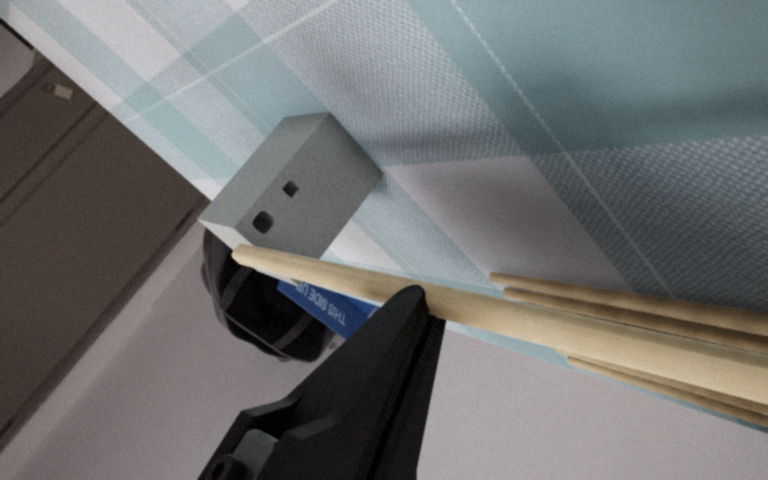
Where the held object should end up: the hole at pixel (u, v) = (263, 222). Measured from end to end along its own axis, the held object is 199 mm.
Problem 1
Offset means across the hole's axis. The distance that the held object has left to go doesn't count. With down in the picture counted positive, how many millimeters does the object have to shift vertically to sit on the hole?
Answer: -12 mm
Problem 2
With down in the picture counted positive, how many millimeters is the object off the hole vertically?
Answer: 12 mm
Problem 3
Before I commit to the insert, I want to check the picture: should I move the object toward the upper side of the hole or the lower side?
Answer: Move it toward the upper side in the picture.
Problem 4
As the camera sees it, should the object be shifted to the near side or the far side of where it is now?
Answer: the far side
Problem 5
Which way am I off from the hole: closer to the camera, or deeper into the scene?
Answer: Closer to the camera.
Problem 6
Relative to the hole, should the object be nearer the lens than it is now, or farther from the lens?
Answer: Farther
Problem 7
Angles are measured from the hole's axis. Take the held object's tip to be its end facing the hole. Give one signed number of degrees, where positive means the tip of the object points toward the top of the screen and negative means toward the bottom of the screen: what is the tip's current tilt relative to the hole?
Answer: -2
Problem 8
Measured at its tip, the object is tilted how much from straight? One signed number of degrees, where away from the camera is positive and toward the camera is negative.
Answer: +2°
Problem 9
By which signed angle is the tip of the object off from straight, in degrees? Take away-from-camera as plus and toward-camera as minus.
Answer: +2°
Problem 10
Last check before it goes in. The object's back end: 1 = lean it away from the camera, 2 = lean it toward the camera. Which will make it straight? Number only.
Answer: 1
